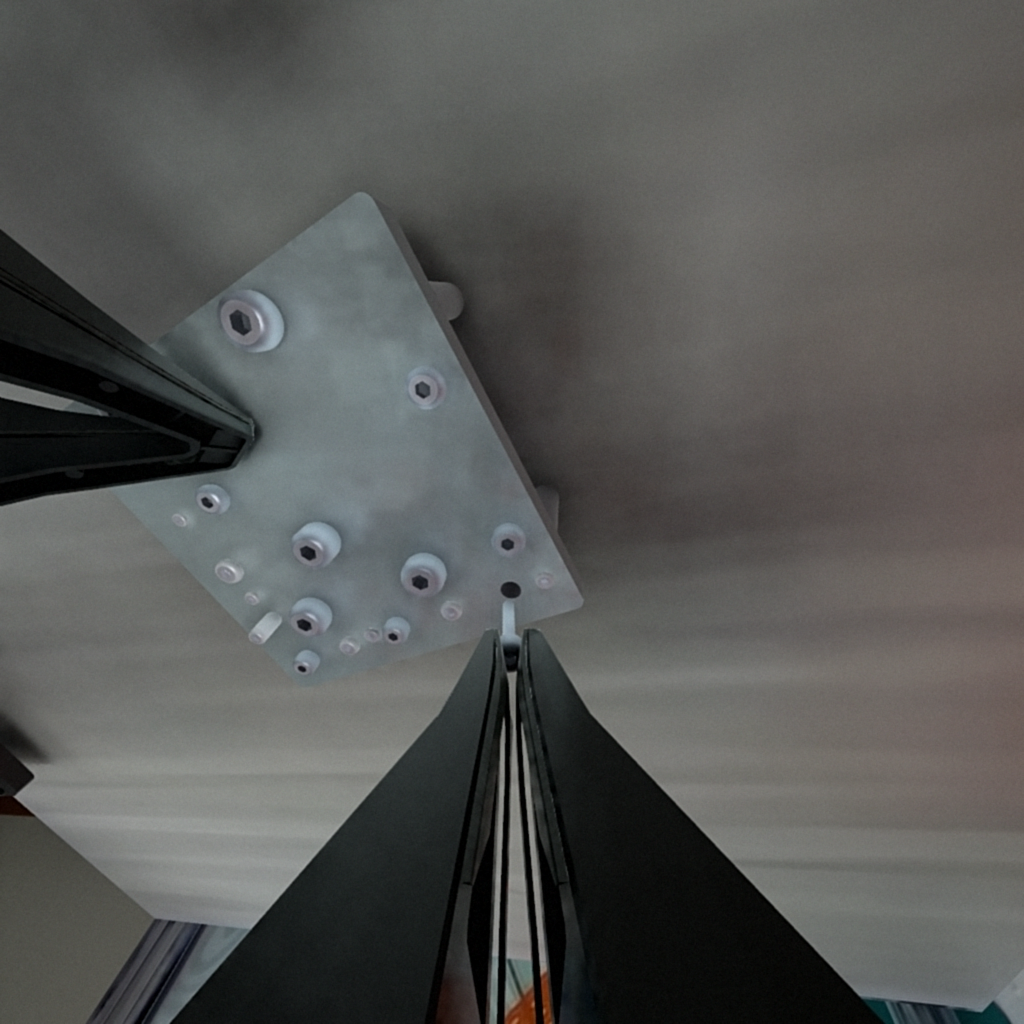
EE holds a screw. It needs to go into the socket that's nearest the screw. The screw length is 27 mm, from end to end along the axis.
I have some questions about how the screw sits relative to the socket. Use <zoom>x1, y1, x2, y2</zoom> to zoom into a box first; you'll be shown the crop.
<zoom>420, 570, 570, 720</zoom>
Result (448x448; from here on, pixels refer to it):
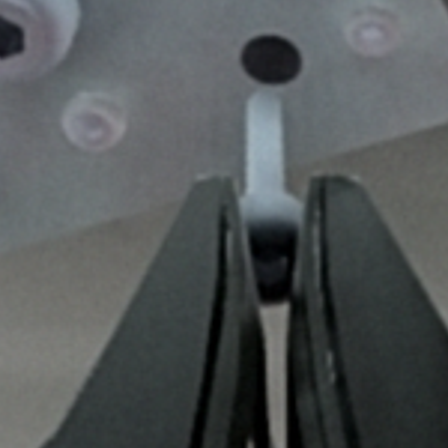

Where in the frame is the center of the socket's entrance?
x=271, y=60

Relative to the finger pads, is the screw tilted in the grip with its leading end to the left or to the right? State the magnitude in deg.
0°

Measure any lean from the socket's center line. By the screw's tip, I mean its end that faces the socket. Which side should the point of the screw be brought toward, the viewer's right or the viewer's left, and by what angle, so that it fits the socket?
The viewer's right, 6°

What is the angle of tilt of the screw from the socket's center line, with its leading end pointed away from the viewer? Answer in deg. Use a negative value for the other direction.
14

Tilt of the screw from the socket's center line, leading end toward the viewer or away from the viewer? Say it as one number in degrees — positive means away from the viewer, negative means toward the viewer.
14

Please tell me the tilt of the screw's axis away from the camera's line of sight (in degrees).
27

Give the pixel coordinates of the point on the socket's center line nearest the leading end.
x=267, y=80

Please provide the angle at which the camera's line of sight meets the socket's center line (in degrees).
39

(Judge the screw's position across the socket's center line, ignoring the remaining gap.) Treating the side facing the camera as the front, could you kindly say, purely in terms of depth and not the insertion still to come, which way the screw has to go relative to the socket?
Toward the front

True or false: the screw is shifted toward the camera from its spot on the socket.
False

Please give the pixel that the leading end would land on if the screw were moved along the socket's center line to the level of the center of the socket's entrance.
x=267, y=81

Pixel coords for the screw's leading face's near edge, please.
x=266, y=87

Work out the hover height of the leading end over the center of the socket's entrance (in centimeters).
0.3

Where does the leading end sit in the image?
x=263, y=102

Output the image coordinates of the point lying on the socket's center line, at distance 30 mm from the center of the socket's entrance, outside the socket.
x=224, y=300

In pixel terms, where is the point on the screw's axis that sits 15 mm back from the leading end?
x=265, y=182
